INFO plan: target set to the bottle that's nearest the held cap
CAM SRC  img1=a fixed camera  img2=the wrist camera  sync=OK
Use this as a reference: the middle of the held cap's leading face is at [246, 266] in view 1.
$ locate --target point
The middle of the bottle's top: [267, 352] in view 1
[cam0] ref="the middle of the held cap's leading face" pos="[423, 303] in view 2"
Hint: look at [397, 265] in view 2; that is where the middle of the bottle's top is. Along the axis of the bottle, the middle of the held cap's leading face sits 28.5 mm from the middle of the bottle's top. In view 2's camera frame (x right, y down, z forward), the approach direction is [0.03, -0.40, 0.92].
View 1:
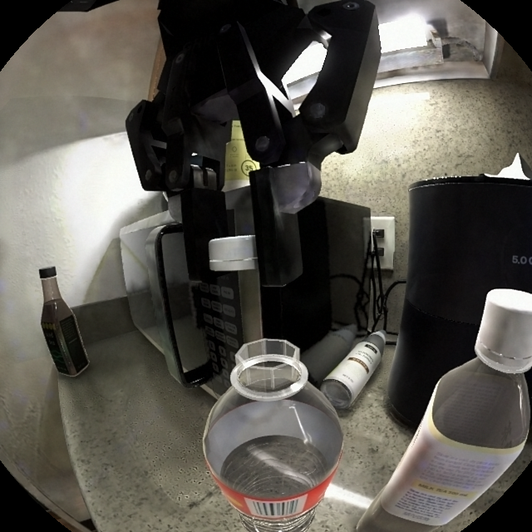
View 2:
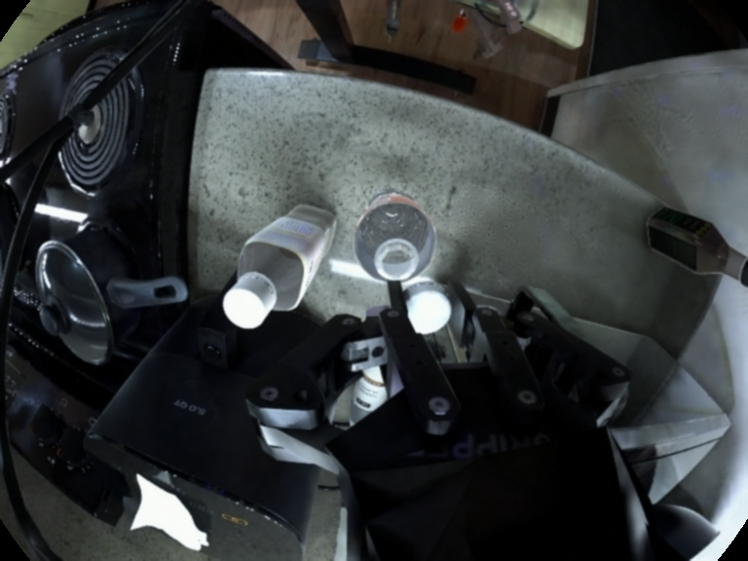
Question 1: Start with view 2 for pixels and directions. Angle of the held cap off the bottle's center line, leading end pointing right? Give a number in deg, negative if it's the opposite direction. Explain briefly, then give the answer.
Leading end at [423, 303]
10 mm back along its center line: [426, 312]
If it were straight, that would be at [425, 311]
The difference has a component of 0.9 px right
At about 1.89 px/mm, that's 0.9 / 1.89 = 0.5 mm
Its back end leans asin(0.5 / 10) = 3° that way, so its leading end points left
Answer: -3
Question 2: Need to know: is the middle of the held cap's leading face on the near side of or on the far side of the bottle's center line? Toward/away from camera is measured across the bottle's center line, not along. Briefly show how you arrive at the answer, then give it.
View 2: leading end at [423, 303], bottle at [397, 265]
View 1: leading end at [246, 266], bottle at [267, 352]
Let g be the gap along the axis, d the offset away from view 2's camera, and s the offset to the right in view 2
s ≈ 11.0 mm
In view 2 it looks 22.6 mm out along the axis: 0.36 g + 0.93 d - 0.08 s = 22.6
In view 1 it looks 33.1 mm out along the axis: 0.86 g + 0.49 d + 0.15 s = 33.1
Solving: g = 28.5 mm, d = 14.2 mm
Answer: far side
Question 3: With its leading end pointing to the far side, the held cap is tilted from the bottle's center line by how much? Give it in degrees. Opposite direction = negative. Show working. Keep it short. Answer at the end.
If it were straight, the held cap would be seen about 29° from end-on
It's seen about 32° from end-on
Its back end leans 32 - 29 = 3° to the far side, so its leading end points to the near side
Answer: -3
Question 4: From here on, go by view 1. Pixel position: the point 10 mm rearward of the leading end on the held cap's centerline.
[244, 241]
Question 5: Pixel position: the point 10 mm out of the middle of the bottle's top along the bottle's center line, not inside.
[266, 327]
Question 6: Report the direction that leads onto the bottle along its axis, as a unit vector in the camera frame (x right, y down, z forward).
[0.05, 0.99, 0.15]
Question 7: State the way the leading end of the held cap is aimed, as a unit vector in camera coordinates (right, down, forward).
[0.08, 0.99, 0.09]
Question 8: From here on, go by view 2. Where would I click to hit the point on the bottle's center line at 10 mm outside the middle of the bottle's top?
[397, 270]
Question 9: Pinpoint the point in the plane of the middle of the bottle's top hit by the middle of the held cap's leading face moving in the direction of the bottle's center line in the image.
[418, 282]
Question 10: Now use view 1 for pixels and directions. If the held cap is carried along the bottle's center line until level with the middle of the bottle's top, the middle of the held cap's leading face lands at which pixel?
[251, 332]
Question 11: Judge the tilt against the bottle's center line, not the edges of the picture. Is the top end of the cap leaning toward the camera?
No
